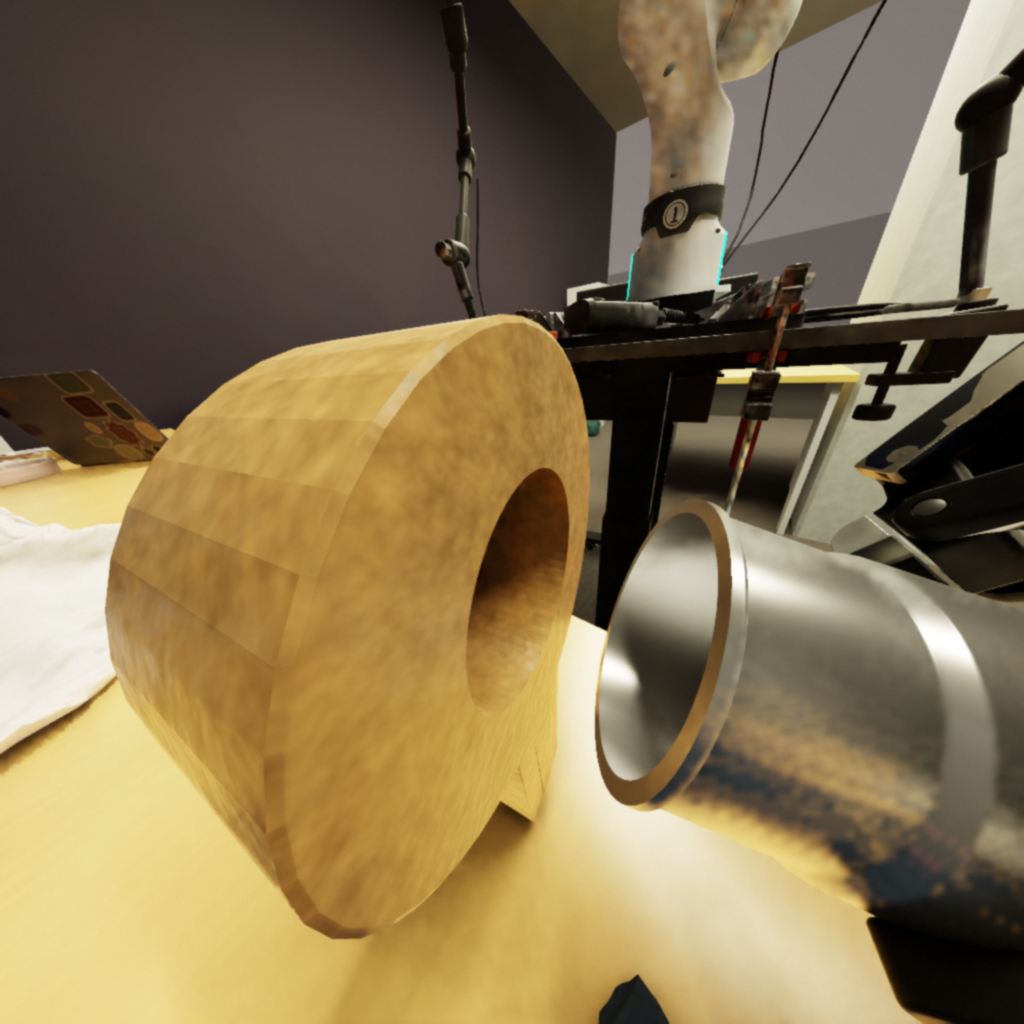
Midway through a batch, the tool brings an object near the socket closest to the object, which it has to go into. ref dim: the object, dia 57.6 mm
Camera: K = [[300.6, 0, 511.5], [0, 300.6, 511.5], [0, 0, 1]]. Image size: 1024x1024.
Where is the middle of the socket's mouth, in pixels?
[534, 584]

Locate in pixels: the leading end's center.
[642, 627]

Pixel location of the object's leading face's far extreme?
[612, 613]

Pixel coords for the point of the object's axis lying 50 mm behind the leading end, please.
[917, 736]

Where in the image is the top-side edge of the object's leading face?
[676, 504]

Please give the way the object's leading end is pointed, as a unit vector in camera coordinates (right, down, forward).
[-0.93, -0.33, 0.17]

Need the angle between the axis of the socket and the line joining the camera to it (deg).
71 degrees

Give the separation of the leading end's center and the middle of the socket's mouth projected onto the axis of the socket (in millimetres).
25.8 mm

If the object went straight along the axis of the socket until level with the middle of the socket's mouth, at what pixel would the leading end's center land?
[530, 595]

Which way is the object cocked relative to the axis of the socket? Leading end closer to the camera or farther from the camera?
closer

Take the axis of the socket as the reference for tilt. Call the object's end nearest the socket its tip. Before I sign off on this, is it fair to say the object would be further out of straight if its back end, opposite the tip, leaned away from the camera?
Yes

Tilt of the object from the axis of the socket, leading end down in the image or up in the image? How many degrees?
up, 6 degrees

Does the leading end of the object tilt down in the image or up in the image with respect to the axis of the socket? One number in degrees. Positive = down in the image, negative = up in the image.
-6

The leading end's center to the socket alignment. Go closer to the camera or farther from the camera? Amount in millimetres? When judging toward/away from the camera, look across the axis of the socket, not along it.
farther, 0.4 mm
